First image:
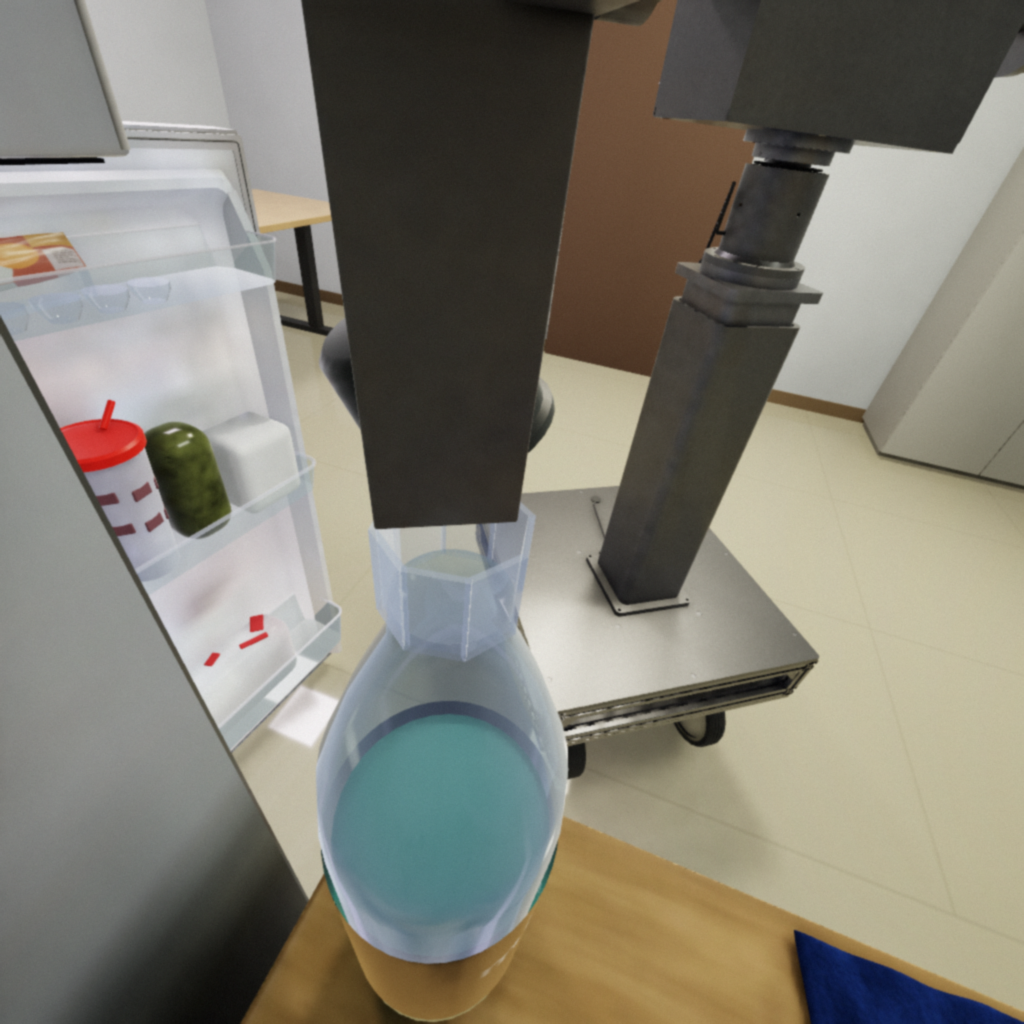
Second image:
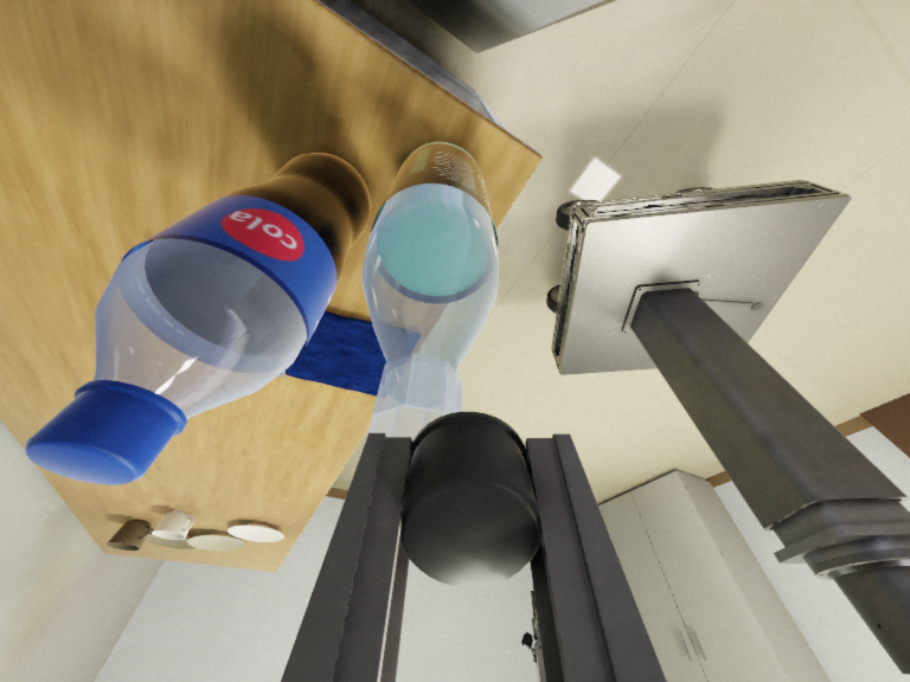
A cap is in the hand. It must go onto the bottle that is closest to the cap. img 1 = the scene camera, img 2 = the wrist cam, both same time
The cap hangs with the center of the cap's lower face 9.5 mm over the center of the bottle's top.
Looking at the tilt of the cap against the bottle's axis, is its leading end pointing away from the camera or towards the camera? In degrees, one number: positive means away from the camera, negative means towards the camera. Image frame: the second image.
25

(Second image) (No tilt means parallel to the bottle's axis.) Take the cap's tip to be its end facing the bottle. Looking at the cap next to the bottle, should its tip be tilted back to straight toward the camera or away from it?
Its tip should be tilted back toward the camera.

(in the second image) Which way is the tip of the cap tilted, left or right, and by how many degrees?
Right, 2 degrees

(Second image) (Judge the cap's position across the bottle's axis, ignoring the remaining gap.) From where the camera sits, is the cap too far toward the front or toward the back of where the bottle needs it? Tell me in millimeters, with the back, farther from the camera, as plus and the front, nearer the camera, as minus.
+1.7 mm

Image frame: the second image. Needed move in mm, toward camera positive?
1.7 mm
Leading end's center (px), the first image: [464, 430]
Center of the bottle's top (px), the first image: [455, 521]
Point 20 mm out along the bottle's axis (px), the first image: [459, 427]
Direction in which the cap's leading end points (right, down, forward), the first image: [0.32, 0.69, 0.65]
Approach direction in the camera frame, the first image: [-0.10, 0.78, 0.62]
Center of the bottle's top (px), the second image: [414, 433]
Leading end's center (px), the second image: [467, 464]
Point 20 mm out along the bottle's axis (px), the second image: [407, 495]
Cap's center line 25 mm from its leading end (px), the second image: [470, 536]
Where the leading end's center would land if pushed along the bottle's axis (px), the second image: [466, 437]
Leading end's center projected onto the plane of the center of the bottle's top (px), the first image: [462, 469]

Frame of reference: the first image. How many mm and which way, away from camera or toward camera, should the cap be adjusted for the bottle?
17.6 mm toward the camera.

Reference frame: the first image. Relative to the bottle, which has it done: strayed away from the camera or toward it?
away

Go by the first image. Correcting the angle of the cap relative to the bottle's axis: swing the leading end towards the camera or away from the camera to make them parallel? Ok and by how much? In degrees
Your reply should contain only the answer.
Towards, 3°

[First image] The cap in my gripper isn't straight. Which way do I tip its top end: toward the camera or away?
Away from the camera.
